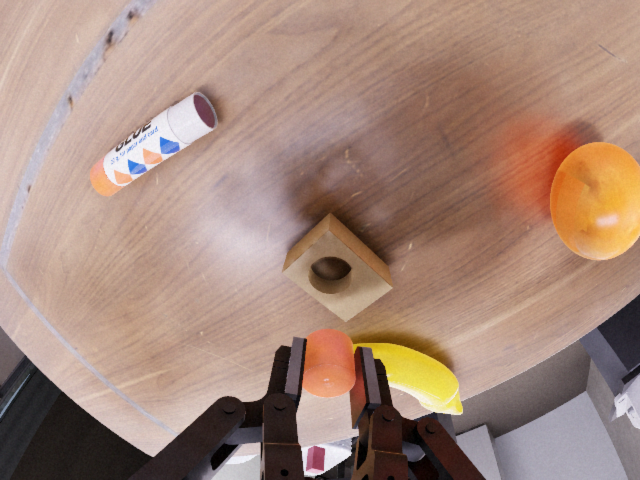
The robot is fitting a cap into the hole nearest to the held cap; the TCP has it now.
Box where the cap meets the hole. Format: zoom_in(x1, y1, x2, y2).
zoom_in(220, 210, 450, 440)
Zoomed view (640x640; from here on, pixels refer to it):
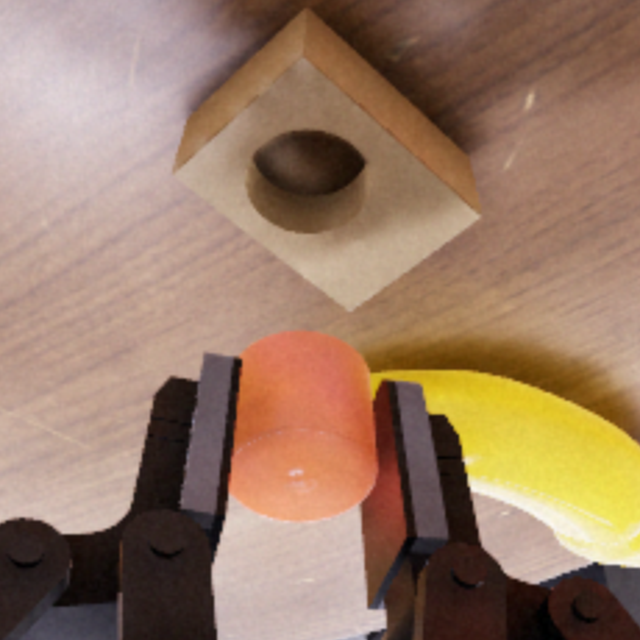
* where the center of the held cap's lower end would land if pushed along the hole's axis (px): (307, 243)
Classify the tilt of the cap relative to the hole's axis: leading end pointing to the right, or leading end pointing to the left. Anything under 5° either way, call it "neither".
neither
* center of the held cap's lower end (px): (299, 384)
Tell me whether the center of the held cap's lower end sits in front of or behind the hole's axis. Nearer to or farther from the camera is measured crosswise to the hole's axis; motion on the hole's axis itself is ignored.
behind
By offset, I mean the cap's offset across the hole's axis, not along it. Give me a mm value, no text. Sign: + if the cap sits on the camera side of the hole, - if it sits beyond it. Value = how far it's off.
-17.0
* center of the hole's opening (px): (308, 183)
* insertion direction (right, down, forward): [0.06, -0.46, 0.88]
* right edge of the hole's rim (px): (371, 186)
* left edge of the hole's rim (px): (245, 180)
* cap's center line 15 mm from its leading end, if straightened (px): (296, 444)
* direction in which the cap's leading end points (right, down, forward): [0.02, -0.37, 0.93]
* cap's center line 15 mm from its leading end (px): (299, 438)
